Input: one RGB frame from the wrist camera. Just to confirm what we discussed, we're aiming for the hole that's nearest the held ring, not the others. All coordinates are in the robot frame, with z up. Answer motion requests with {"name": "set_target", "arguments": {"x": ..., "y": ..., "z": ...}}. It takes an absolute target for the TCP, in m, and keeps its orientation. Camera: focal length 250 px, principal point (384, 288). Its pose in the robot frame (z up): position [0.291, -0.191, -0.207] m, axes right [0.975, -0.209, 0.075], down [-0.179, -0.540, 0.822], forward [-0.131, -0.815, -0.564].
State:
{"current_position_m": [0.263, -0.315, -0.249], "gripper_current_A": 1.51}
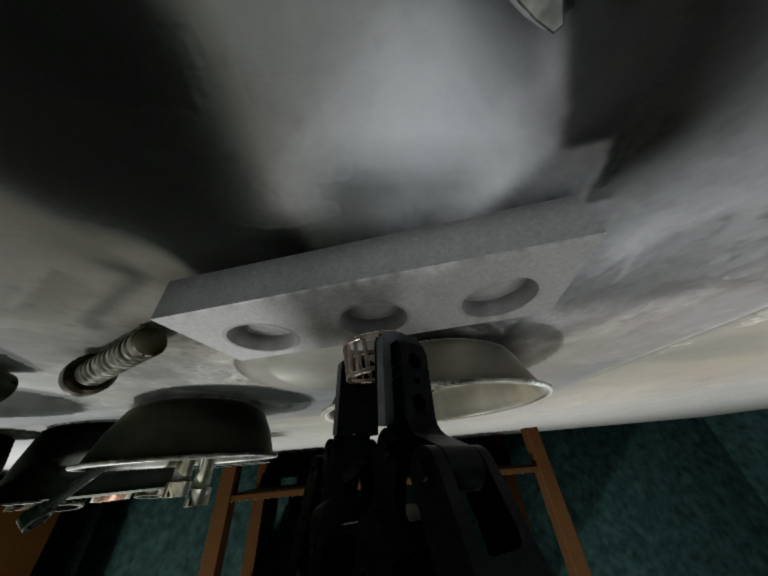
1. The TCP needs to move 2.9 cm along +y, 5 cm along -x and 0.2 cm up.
{"name": "set_target", "arguments": {"x": 0.213, "y": -0.286, "z": -0.247}}
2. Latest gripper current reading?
1.51 A
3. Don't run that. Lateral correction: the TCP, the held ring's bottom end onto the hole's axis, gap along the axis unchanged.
{"name": "set_target", "arguments": {"x": 0.264, "y": -0.313, "z": -0.249}}
